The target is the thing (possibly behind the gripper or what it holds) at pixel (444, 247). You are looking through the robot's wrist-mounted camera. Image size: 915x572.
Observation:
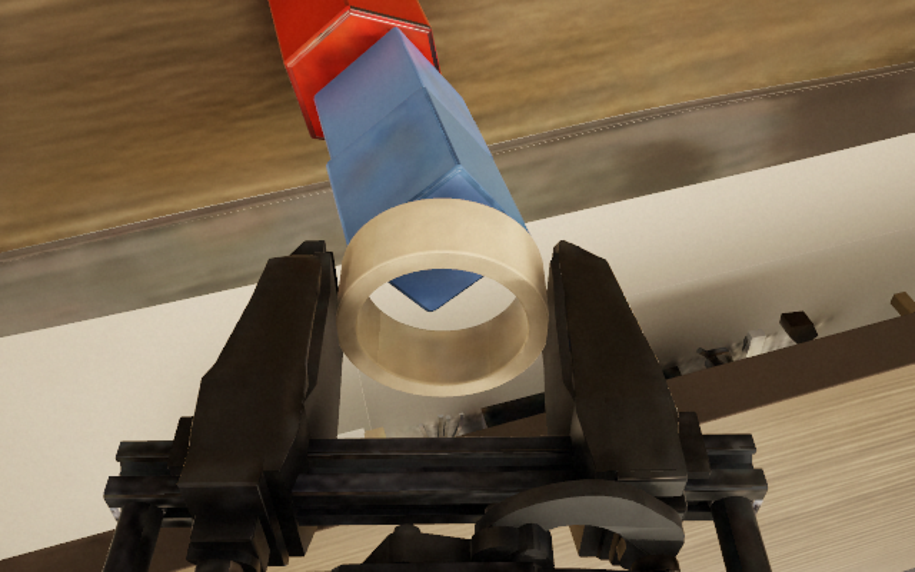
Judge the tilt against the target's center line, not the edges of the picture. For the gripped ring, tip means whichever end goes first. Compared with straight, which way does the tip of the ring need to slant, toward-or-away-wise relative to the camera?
Toward the camera

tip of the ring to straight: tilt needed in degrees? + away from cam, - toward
-5°

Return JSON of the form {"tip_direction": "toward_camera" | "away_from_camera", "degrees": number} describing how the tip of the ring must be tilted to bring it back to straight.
{"tip_direction": "toward_camera", "degrees": 5}

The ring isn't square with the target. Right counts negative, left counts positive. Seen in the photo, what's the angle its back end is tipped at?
14°

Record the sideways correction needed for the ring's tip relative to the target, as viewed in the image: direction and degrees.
Left, 14°

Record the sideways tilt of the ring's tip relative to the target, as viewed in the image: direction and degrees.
Right, 14°

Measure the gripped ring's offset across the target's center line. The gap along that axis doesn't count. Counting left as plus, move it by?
-2 mm
